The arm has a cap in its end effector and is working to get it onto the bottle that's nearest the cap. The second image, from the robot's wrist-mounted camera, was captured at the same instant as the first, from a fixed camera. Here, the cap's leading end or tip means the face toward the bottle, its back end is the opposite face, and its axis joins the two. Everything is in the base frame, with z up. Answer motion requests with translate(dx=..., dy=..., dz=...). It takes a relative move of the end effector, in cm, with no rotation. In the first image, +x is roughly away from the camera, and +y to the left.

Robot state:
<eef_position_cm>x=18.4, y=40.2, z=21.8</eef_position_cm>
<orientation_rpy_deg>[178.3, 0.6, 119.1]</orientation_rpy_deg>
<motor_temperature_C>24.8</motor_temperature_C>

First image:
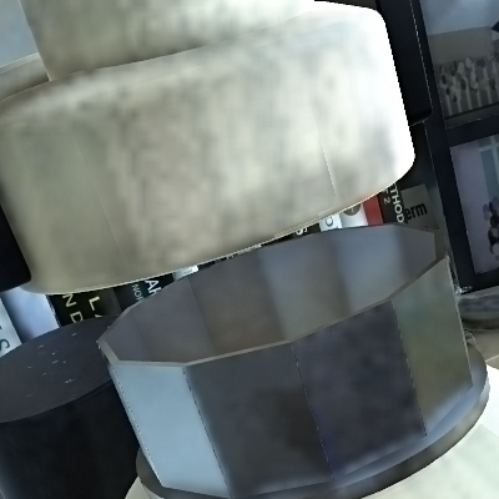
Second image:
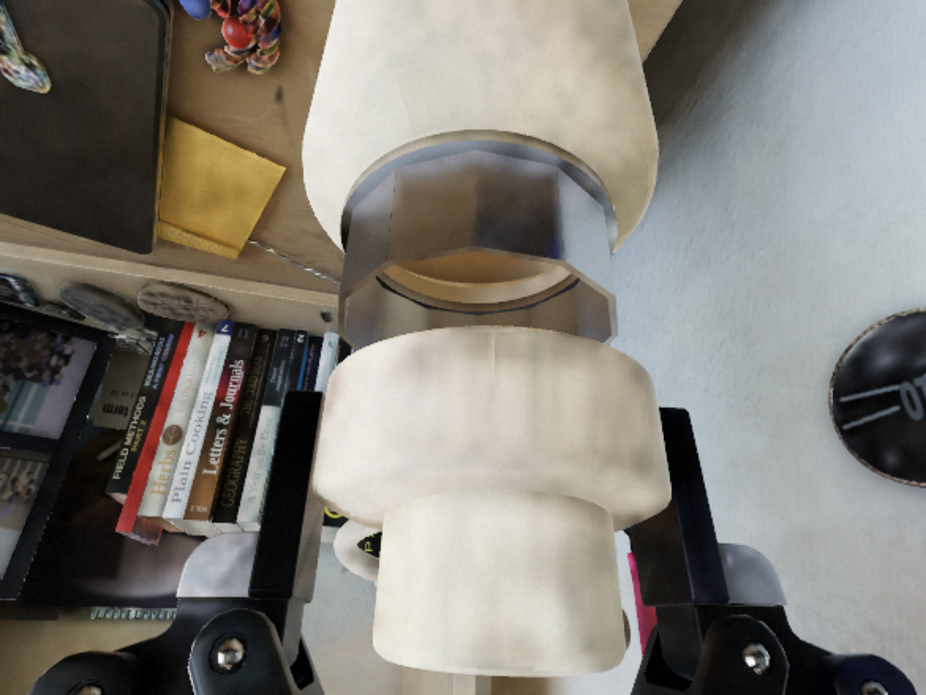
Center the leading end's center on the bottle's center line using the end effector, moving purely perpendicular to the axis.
translate(dx=-0.2, dy=-0.6, dz=0.0)

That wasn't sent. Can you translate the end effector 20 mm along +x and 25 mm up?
translate(dx=2.0, dy=0.0, dz=2.5)
